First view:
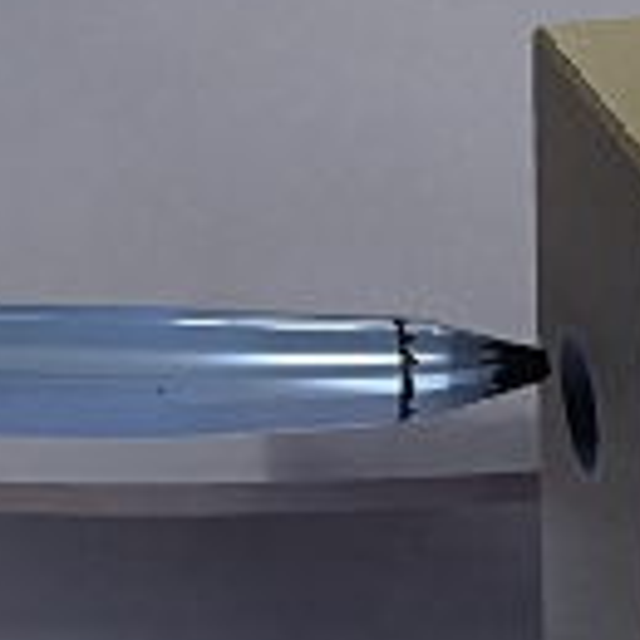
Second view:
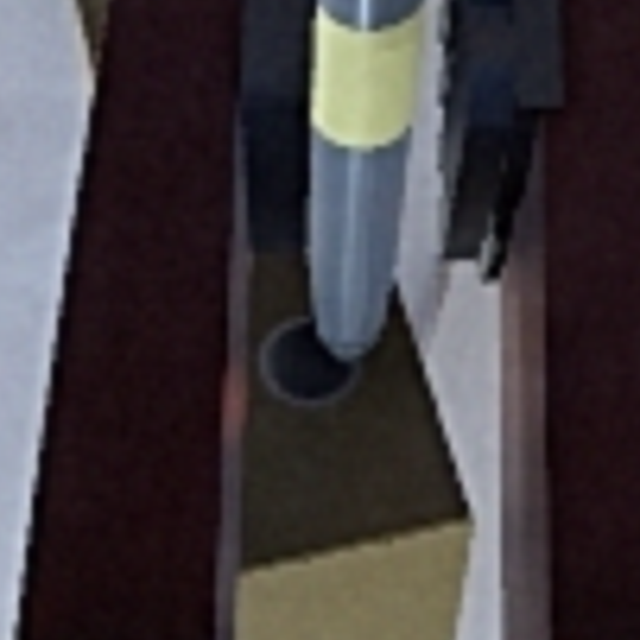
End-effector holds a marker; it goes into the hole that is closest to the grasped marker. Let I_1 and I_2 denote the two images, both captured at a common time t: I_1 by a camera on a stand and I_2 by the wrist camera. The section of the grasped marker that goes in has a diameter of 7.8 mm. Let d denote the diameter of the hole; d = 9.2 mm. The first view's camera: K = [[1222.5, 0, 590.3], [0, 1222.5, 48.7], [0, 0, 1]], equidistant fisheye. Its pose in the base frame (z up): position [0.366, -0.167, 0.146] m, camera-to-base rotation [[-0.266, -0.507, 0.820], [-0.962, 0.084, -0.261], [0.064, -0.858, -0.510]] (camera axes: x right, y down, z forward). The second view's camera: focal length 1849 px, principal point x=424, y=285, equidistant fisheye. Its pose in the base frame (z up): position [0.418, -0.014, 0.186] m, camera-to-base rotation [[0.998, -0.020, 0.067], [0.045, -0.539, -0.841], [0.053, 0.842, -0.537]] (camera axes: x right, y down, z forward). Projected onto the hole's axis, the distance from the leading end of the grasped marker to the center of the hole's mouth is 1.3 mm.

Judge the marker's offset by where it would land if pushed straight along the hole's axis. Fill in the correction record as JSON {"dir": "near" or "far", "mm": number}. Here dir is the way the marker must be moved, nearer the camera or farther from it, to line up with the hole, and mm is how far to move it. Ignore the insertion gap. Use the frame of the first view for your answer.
{"dir": "near", "mm": 2.5}
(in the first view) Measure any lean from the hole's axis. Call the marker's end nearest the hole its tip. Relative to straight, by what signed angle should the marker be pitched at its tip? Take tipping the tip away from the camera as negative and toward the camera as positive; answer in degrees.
+5°
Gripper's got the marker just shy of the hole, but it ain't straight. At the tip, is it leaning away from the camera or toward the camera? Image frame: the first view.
Away
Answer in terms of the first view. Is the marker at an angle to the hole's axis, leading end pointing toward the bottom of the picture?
Yes
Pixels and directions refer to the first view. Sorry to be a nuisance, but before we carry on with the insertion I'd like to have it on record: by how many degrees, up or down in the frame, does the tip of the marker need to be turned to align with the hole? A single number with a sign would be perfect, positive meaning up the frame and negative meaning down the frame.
+5°
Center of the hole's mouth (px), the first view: x=578, y=403
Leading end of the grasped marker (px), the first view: x=545, y=364
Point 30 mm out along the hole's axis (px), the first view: x=117, y=458
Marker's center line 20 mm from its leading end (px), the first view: x=245, y=373
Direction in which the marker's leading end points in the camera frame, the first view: [0.95, 0.03, 0.31]
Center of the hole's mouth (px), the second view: x=310, y=360
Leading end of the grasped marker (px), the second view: x=347, y=355
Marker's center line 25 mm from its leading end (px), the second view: x=353, y=248
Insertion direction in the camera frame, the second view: [-0.05, 0.54, 0.84]
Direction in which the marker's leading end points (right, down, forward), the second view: [-0.06, 0.43, 0.90]
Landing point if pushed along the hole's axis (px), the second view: x=347, y=361
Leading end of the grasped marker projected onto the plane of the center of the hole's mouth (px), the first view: x=563, y=361
